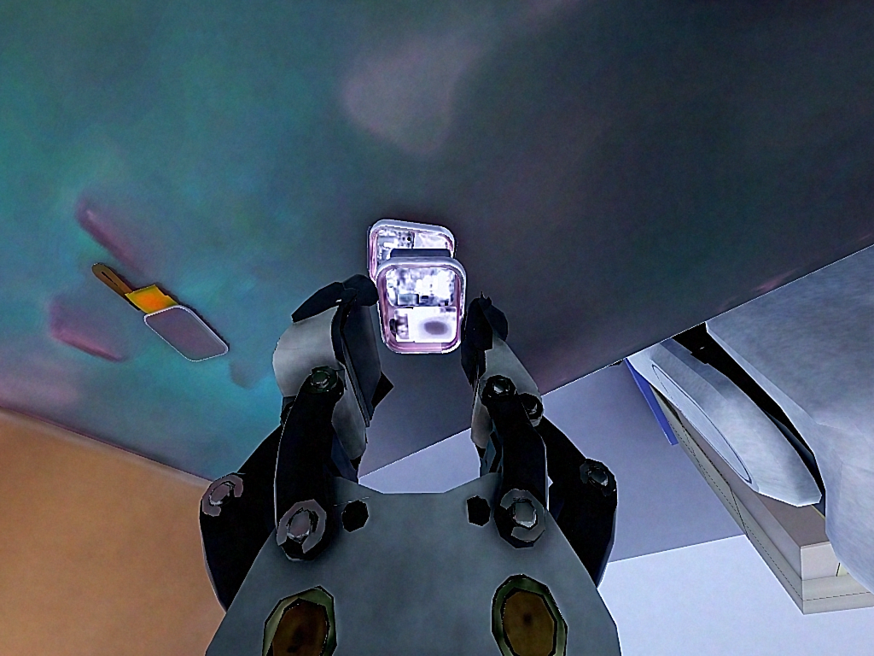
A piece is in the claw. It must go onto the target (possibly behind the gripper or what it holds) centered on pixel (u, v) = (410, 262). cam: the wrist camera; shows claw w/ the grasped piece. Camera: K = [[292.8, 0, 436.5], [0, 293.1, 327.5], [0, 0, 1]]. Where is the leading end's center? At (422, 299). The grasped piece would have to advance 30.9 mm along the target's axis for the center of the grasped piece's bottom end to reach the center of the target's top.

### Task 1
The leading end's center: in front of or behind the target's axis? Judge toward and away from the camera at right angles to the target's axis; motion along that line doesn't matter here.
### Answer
behind
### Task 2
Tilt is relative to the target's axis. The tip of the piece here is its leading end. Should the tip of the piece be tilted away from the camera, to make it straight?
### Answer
No
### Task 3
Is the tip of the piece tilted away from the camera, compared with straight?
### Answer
Yes
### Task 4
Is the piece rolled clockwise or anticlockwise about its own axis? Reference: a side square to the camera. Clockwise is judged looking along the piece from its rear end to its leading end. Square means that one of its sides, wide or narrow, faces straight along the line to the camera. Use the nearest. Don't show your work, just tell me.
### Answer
anticlockwise
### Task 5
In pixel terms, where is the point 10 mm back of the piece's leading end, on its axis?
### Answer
(421, 310)
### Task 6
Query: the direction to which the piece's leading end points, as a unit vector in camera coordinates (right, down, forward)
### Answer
[-0.02, -0.54, 0.84]
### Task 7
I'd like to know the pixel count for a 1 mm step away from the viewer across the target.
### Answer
1.7
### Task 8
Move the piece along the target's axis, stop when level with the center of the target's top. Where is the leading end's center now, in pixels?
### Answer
(423, 270)
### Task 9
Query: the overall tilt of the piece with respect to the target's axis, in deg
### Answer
4.8
